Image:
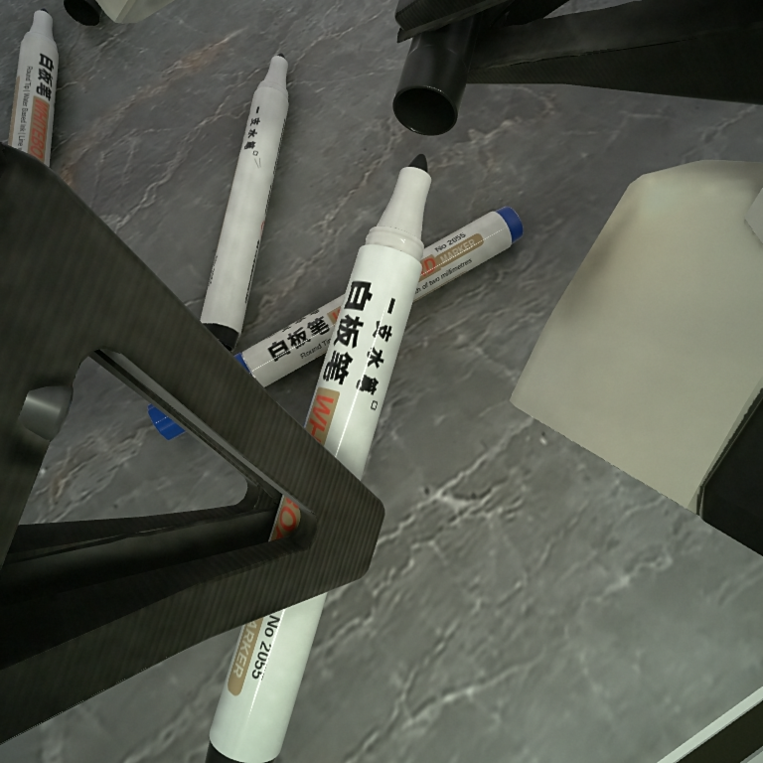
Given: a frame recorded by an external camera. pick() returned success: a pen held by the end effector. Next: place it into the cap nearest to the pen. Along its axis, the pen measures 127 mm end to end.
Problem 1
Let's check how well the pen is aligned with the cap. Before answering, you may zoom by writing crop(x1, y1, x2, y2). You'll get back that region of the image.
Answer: crop(260, 70, 530, 340)
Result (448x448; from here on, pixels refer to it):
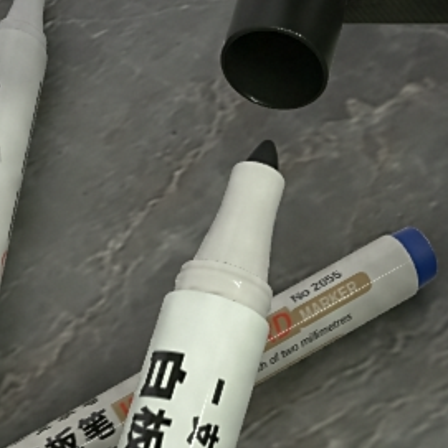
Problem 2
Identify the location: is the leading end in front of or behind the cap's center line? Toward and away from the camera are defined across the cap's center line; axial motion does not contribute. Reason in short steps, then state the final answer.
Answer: Leading end at (269, 140), cap at (273, 71)
Gap along the axis ≈ 8.3 mm
Pushed straight in, it lands at (284, 87)
Its miss has a component of 12.9 px away from the viewer
Scale that way ≈ 5.6 px/mm
Offset = 12.9 / 5.6 = 2.3 mm
Answer: Behind
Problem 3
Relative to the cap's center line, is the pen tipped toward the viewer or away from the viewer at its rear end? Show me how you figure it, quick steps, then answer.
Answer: Leading end at (269, 140)
30 mm back along its center line: (203, 360)
If it were straight, that would be at (213, 349)
The difference has a component of 16.5 px away from the viewer
At about 3.48 px/mm, that's 16.5 / 3.48 = 4.7 mm
Its rear end leans asin(4.7 / 30) = 9° that way, so its leading end points toward the viewer
Answer: Away
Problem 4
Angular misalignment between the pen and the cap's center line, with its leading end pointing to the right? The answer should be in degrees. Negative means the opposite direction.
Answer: 2
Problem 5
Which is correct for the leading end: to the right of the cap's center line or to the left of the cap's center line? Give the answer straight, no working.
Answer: Right
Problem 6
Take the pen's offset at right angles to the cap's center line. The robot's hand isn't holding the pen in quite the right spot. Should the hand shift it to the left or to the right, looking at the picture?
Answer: It should shift it to the left.
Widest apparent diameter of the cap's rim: 97 px
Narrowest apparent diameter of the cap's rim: 69 px
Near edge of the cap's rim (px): (282, 35)
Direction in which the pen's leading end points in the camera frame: [0.28, -0.95, 0.10]
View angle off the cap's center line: 49°
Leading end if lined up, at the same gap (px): (258, 124)
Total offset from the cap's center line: 3.0 mm
